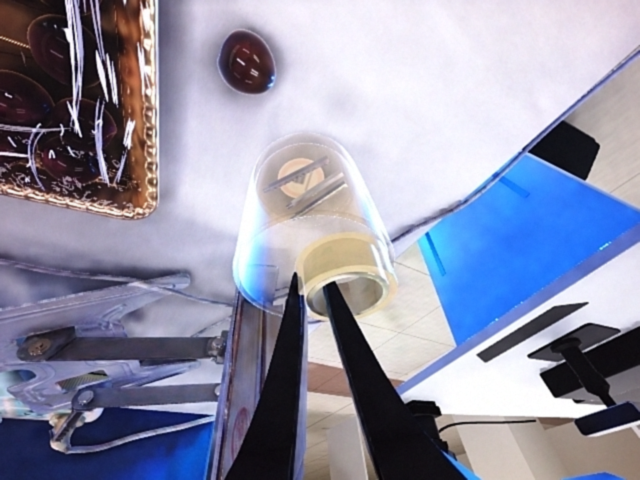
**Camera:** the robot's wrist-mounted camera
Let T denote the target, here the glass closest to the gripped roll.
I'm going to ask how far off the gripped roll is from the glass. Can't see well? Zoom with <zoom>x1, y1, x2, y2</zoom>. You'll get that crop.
<zoom>120, 70, 460, 410</zoom>
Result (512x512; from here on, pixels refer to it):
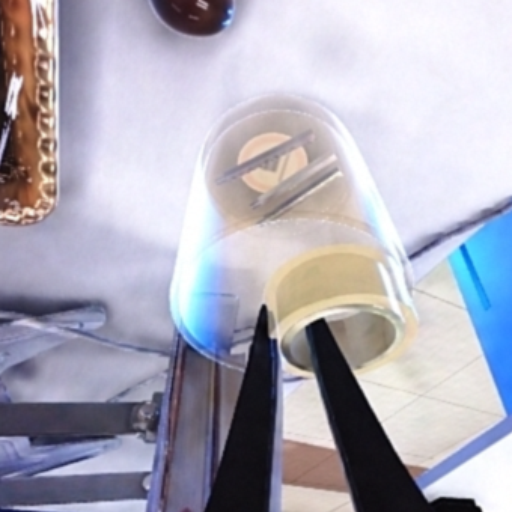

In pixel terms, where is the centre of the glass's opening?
(294, 308)

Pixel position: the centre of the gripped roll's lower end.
(332, 293)

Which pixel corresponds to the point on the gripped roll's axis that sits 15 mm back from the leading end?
(341, 335)

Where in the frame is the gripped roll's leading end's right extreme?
(401, 281)

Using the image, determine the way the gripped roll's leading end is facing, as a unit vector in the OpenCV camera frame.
[-0.12, -0.72, 0.69]

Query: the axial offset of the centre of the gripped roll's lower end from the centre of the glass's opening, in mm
6.9 mm

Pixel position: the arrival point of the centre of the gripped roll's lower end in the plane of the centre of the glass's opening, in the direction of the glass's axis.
(329, 276)

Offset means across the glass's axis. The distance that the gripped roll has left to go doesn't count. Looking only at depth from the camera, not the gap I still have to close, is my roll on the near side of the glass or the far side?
It's on the near side.

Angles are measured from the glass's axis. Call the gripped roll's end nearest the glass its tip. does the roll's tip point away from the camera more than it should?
no

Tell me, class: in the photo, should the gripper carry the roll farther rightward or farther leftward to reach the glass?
It should carry it farther leftward.

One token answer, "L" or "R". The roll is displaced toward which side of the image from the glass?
R
